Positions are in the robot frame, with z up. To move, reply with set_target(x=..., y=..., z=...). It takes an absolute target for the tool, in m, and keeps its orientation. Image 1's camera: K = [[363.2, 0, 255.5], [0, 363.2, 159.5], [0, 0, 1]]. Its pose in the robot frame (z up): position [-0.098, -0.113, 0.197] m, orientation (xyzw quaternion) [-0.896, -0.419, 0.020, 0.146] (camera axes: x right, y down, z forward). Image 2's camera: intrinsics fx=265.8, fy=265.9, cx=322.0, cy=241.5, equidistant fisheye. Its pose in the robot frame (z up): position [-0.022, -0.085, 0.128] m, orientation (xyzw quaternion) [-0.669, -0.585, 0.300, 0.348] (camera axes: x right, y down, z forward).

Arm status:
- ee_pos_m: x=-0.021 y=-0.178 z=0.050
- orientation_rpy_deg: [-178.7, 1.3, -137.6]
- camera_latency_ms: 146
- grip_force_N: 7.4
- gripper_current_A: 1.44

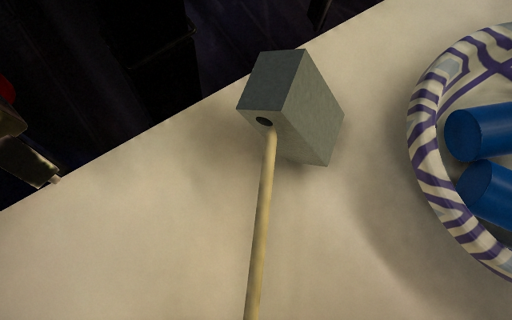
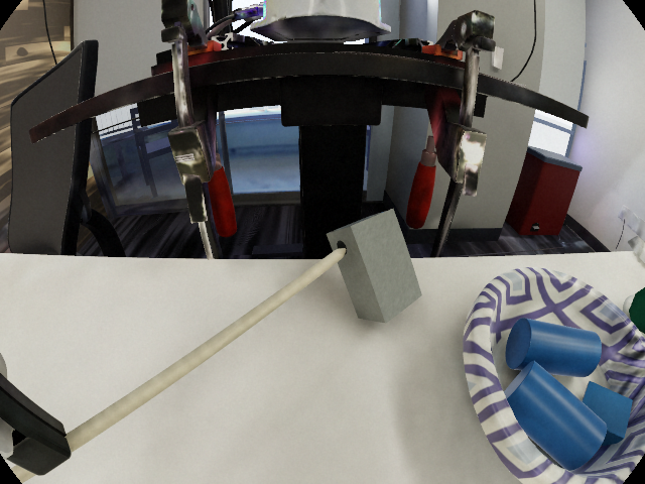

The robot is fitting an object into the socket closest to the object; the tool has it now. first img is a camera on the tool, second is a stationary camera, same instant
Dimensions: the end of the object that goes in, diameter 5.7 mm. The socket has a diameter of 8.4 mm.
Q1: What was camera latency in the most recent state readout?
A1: 146 ms
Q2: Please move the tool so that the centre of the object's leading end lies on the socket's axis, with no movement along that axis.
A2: set_target(x=-0.025, y=-0.180, z=0.048)
